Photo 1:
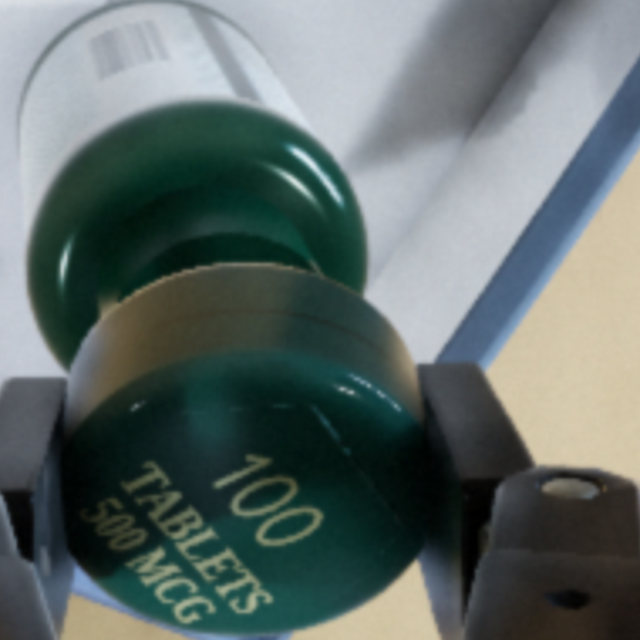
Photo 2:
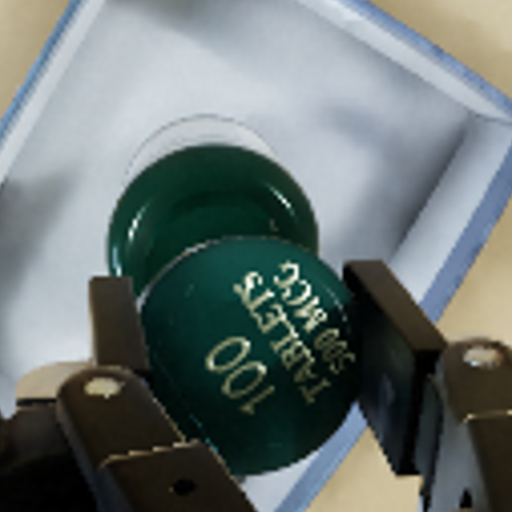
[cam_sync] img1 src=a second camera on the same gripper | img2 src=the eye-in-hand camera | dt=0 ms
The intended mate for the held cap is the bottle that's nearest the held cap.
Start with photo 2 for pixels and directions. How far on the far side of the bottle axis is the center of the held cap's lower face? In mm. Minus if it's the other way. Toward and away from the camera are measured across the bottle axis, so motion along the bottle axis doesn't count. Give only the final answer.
6

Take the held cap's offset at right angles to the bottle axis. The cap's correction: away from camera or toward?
Toward the camera.

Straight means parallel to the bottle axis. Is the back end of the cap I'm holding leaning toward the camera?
Yes.

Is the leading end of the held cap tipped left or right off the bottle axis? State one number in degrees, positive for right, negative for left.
-8.6

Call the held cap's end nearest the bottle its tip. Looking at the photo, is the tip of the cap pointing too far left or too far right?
It's pointing too far left.

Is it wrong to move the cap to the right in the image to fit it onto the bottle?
Yes
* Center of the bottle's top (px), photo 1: (224, 344)
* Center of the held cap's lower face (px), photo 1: (241, 405)
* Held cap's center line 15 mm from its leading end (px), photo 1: (246, 497)
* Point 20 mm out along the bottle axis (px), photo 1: (247, 413)
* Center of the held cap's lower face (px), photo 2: (234, 349)
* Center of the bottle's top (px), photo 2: (217, 279)
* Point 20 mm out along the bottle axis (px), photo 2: (221, 305)
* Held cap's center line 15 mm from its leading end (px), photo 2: (249, 356)
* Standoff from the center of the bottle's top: 29 mm
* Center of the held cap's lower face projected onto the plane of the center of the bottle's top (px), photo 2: (227, 305)
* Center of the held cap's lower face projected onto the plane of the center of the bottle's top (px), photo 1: (208, 306)

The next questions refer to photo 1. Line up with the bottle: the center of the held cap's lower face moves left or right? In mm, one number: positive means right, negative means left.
0
